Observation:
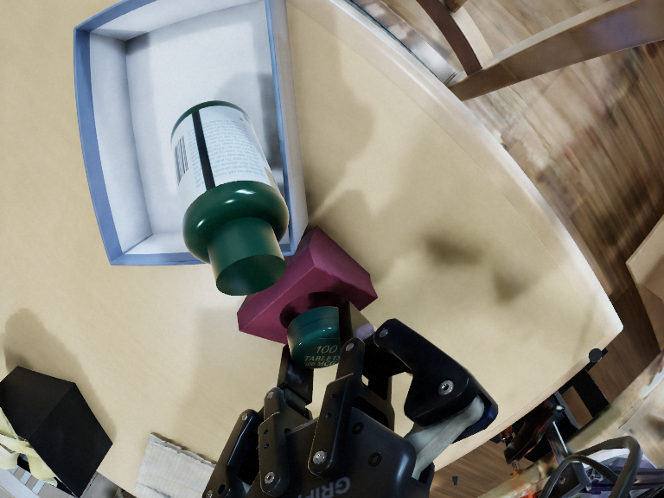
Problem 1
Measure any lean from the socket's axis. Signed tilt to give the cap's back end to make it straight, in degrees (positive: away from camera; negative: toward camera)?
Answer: +5°
